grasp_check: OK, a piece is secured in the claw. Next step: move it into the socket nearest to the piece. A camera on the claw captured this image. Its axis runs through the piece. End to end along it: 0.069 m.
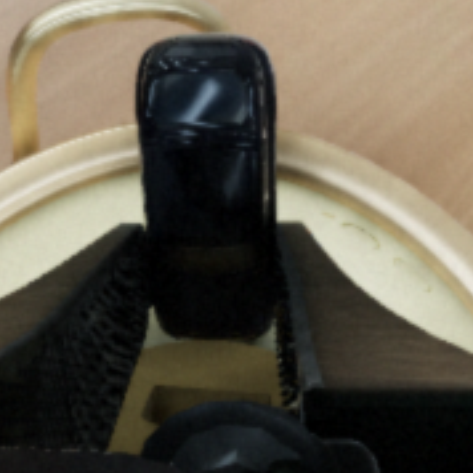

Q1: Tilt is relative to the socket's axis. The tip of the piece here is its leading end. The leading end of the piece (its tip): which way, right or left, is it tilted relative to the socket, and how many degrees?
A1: Right, 6°
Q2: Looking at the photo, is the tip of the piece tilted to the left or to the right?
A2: To the right.
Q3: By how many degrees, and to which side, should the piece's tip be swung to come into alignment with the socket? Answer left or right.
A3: 6 degrees, left
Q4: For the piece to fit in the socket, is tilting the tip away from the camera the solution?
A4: No
